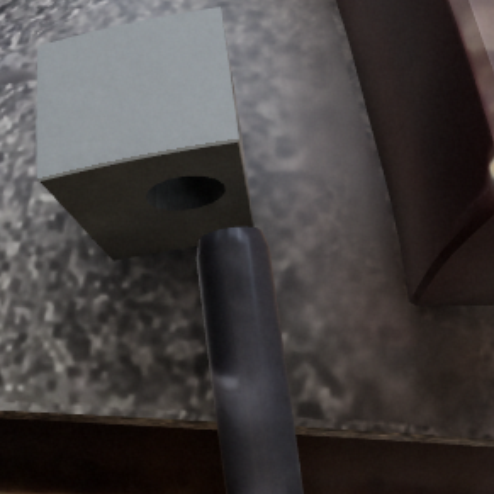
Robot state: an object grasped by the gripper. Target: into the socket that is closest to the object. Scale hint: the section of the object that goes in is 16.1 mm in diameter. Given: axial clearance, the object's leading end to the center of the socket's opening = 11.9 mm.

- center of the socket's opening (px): (185, 193)
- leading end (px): (230, 236)
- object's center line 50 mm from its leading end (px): (260, 465)
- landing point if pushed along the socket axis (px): (224, 187)
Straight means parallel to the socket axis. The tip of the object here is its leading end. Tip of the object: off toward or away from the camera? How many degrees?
Toward, 4°
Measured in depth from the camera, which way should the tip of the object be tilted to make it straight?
Away from the camera
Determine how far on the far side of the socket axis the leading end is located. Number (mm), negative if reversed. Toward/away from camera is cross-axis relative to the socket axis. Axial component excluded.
-0.7
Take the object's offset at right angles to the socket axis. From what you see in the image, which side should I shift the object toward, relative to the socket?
The left
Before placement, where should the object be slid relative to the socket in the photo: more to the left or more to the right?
It should be slid more to the left.
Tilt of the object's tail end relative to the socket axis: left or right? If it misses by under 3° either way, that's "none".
none
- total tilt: 4°
